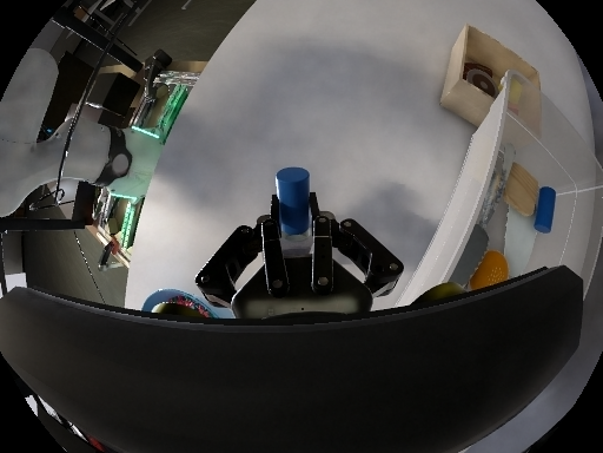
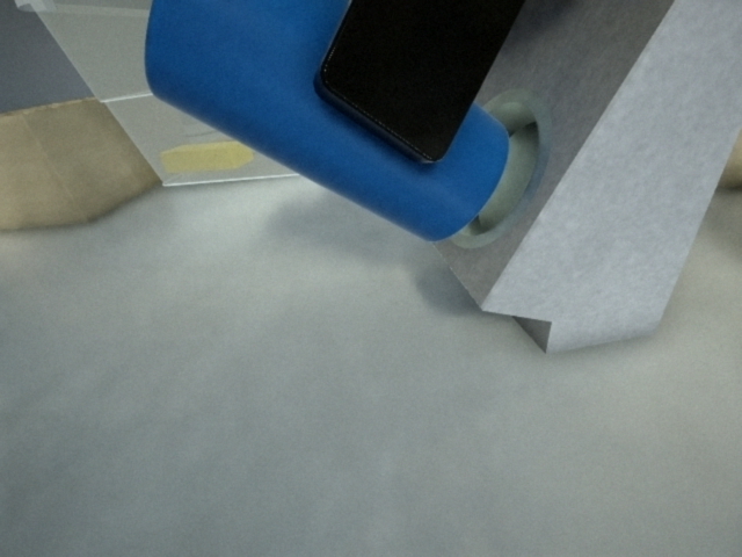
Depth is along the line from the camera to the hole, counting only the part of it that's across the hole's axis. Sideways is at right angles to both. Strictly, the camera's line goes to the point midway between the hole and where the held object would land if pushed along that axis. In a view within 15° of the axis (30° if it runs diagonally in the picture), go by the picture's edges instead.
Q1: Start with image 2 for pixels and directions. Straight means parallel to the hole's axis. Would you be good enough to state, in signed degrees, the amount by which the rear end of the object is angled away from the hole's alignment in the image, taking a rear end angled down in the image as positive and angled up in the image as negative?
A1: -12.5°
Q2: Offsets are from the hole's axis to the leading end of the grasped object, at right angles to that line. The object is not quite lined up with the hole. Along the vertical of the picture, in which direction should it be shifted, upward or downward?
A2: Upward
